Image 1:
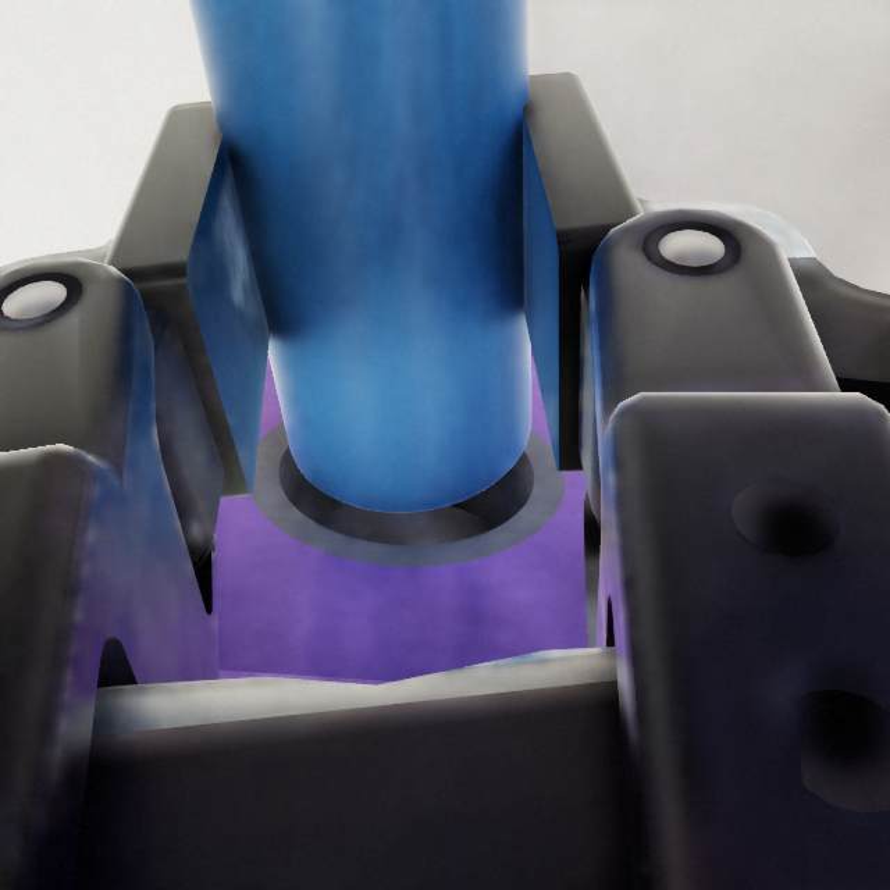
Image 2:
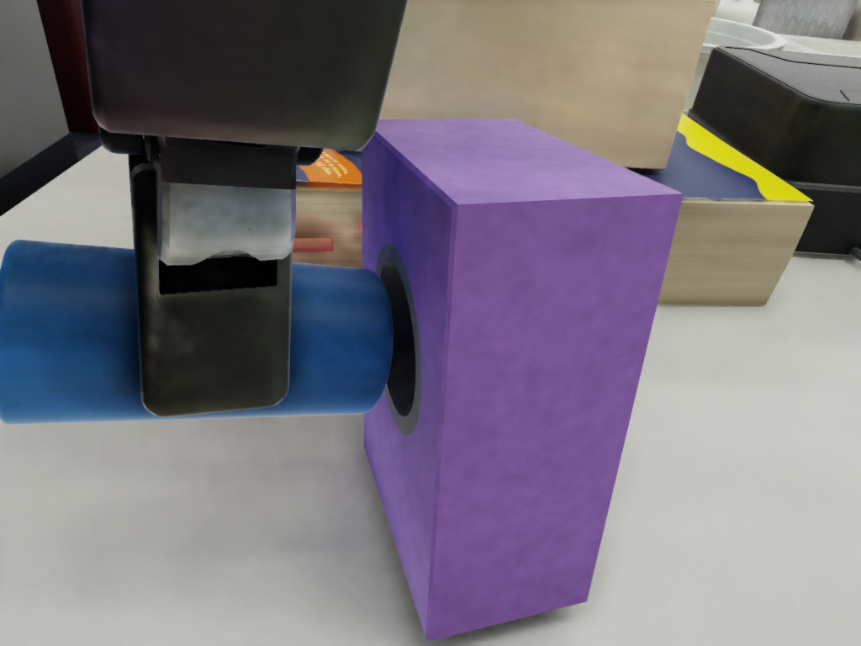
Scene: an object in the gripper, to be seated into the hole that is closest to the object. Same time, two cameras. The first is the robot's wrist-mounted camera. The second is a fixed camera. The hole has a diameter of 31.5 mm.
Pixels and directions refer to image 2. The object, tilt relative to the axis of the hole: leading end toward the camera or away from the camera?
Away
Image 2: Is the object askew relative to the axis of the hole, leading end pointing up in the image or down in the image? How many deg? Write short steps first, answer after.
Leading end at x=365, y=341
50 mm back along its center line: x=81, y=332
If it were straight, that would be at x=91, y=371
The difference has a component of 37.4 px up in the image
At about 5.81 px/mm, that's 37.4 / 5.81 = 6.4 mm
Its back end leans asin(6.4 / 50) = 7° that way, so its leading end points down in the image
Answer: Down, 7°
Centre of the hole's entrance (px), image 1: x=407, y=468
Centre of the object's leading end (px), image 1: x=410, y=428
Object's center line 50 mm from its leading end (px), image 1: x=361, y=6
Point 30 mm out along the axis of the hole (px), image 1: x=416, y=235
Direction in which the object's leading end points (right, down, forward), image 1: [0.06, 0.73, 0.68]
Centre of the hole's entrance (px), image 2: x=394, y=339
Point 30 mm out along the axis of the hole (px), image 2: x=241, y=356
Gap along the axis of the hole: 5.9 mm
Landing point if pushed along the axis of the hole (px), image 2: x=394, y=338
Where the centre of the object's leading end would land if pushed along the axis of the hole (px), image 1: x=408, y=469
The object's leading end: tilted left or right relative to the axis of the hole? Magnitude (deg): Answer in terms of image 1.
Right, 7°
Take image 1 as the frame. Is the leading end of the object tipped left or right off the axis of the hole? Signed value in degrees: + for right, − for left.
7
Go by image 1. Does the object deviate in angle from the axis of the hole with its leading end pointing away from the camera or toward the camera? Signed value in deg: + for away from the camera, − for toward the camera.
12
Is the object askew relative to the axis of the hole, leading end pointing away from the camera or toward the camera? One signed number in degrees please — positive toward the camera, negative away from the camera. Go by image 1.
-12
